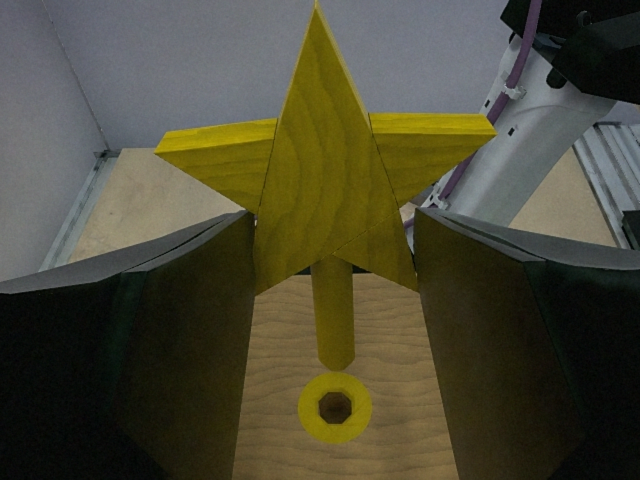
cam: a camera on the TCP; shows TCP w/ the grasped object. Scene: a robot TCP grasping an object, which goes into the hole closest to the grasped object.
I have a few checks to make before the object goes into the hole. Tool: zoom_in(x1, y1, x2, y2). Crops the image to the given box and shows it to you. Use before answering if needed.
zoom_in(230, 220, 470, 460)
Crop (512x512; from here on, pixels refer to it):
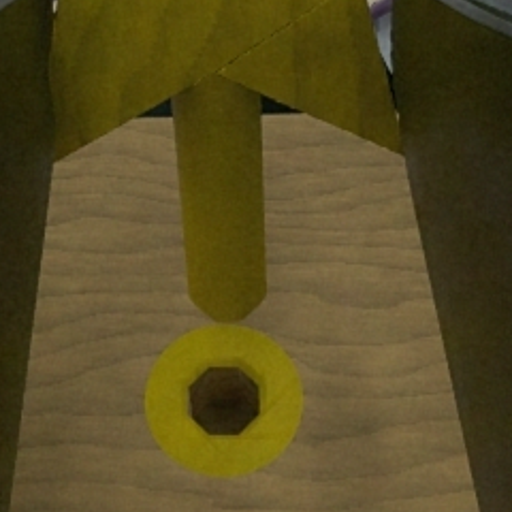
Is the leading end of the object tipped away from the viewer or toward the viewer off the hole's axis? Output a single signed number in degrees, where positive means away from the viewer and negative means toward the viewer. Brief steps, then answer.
If it were straight, the object would be seen about 28° from end-on
It's seen about 42° from end-on
Its tail end leans 42 - 28 = 14° away from the viewer, so its leading end points toward the viewer
=> -14
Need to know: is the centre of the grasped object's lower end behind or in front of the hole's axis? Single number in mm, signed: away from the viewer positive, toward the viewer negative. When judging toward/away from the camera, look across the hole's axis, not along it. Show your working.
Leading end at [228, 300], hole at [223, 397]
Gap along the axis ≈ 29.7 mm
Pushed straight in, it lands at [234, 395]
Its miss has a component of 0.8 px away from the viewer
Scale that way ≈ 6.35 px/mm
Offset = 0.8 / 6.35 = 0.1 mm
=> 0.1
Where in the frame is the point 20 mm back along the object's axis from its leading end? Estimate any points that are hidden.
[221, 186]
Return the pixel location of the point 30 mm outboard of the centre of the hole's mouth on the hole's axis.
[215, 301]
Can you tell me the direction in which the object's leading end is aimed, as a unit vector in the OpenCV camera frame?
[0.06, 0.82, 0.57]
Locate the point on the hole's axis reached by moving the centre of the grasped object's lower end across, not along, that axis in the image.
[215, 302]
